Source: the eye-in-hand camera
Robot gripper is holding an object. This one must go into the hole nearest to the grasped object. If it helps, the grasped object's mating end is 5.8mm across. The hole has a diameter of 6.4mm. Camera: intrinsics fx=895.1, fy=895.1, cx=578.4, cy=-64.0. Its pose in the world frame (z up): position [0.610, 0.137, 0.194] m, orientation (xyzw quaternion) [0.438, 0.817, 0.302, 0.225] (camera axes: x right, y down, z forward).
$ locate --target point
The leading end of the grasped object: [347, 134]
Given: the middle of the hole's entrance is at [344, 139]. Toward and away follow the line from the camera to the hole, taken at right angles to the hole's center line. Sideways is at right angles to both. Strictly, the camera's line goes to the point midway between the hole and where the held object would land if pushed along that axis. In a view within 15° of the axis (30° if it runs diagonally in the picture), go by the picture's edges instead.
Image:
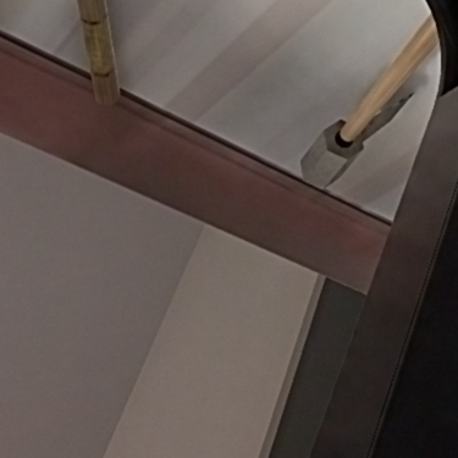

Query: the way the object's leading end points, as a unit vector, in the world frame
[1.00, 0.02, -0.07]
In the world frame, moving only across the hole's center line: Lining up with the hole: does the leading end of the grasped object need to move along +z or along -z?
+z
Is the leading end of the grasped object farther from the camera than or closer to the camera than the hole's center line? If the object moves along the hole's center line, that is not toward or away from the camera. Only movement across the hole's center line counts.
farther
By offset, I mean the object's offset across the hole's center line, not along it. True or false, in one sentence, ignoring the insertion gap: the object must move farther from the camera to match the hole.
False, it must not move farther from the camera.
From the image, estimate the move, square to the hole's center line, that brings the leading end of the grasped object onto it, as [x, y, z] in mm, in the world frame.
[0.0, -0.4, 1.5]
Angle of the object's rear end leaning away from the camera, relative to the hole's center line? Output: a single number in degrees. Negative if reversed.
-4.0
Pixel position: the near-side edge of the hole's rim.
[338, 145]
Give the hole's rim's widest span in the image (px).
19 px
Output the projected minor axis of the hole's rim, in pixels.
17 px
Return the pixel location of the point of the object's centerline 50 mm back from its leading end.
[399, 71]
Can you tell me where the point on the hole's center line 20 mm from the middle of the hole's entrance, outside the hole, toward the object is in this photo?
[365, 112]
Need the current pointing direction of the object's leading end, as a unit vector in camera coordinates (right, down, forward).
[-0.49, 0.54, 0.68]
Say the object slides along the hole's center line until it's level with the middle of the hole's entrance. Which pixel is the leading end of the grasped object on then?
[346, 135]
